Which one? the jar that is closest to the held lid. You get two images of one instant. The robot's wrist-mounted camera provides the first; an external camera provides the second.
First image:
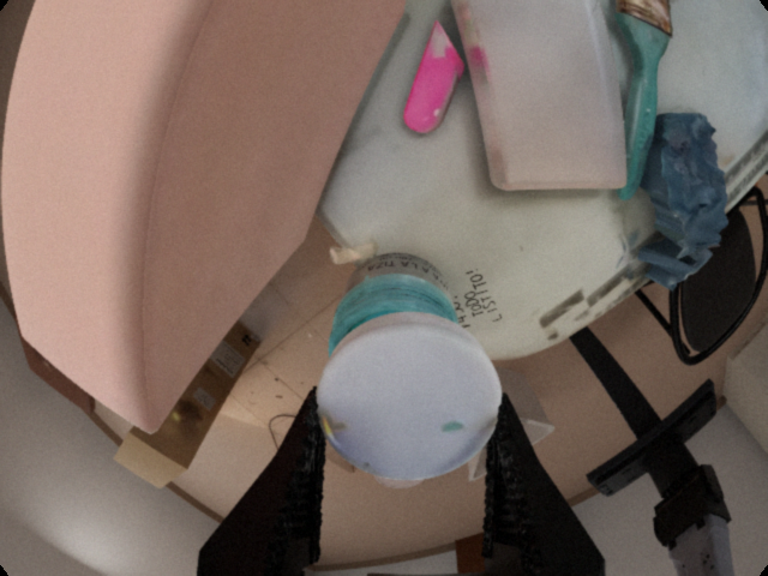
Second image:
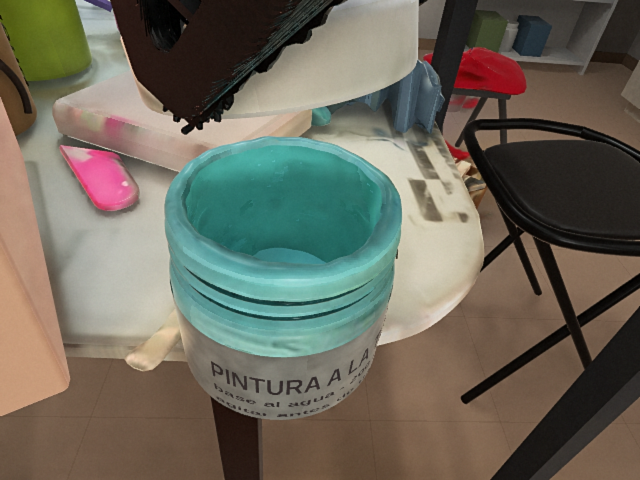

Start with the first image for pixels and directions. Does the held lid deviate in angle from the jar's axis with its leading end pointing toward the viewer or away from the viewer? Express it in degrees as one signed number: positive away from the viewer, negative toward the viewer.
13
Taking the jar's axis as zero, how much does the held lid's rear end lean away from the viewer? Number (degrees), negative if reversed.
-13
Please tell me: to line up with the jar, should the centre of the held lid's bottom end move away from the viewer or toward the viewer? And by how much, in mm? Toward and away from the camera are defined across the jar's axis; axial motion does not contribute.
Away, 8.1 mm
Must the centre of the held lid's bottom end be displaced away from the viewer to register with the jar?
Yes
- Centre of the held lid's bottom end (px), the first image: (408, 393)
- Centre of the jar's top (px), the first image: (395, 364)
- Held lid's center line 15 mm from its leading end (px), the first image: (409, 413)
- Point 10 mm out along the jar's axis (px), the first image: (394, 377)
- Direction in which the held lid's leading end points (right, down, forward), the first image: [0.06, -0.19, 0.98]
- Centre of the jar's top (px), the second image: (287, 190)
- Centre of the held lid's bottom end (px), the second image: (279, 71)
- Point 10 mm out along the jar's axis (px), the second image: (288, 160)
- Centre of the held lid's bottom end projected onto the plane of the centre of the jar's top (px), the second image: (278, 172)
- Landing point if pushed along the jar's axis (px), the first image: (407, 350)
